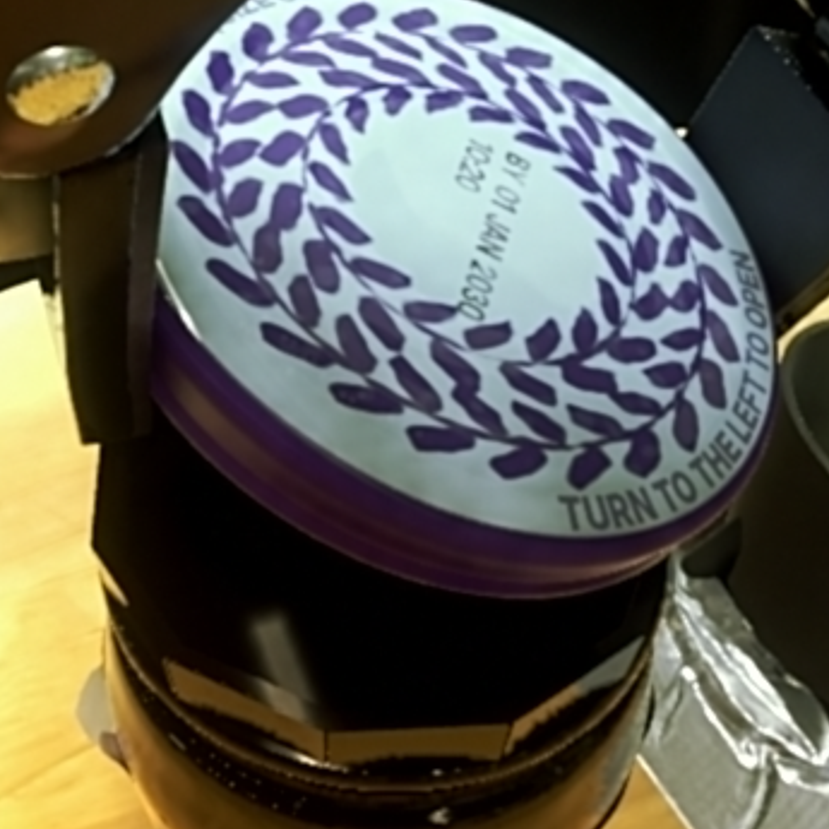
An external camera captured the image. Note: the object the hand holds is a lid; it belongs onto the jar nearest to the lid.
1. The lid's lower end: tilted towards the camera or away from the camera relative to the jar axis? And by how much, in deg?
16° away
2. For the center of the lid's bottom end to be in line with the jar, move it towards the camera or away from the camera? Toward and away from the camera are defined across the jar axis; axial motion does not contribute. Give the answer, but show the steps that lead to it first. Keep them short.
Lower end at (449, 259), jar at (384, 461)
Gap along the axis ≈ 15.9 mm
Pushed straight on, it lands at (444, 382)
Its miss has a component of 82.7 px away from the camera
Scale that way ≈ 6.81 px/mm
Offset = 82.7 / 6.81 = 12.1 mm
=> Towards
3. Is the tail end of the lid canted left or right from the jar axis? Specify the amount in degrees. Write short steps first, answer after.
Lower end at (449, 259)
10 mm back along its center line: (488, 194)
If it were straight, that would be at (449, 168)
The difference has a component of 37.3 px right
At about 11.51 px/mm, that's 37.3 / 11.51 = 3.2 mm
Its tail end leans asin(3.2 / 10) = 19° that way, so its lower end points left
=> 19° right
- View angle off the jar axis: 43°
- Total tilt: 25°
